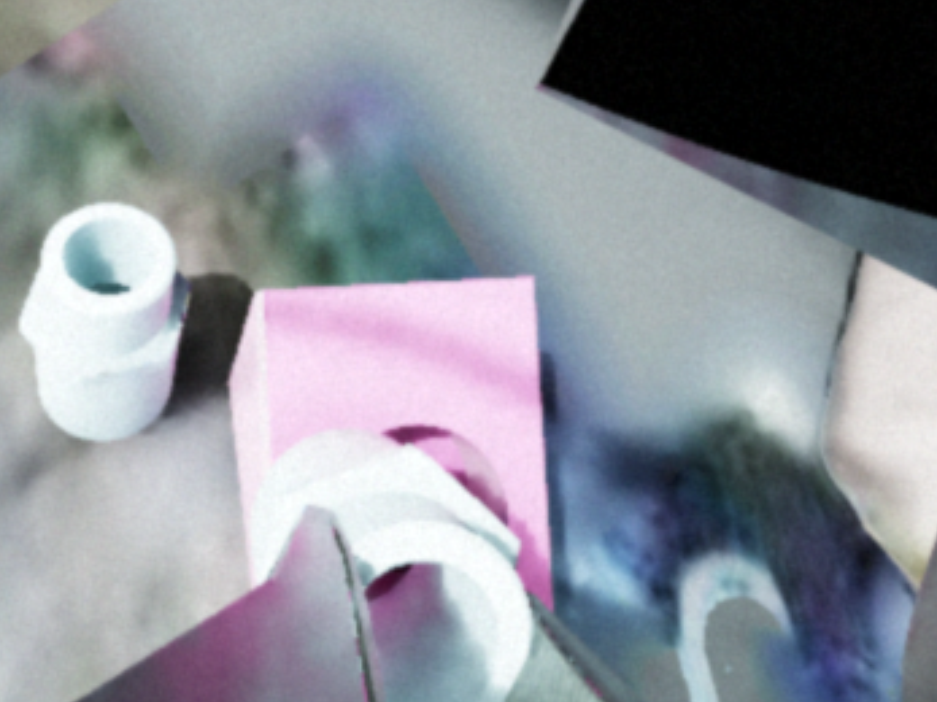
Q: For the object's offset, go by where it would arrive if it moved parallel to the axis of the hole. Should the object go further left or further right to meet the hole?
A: right
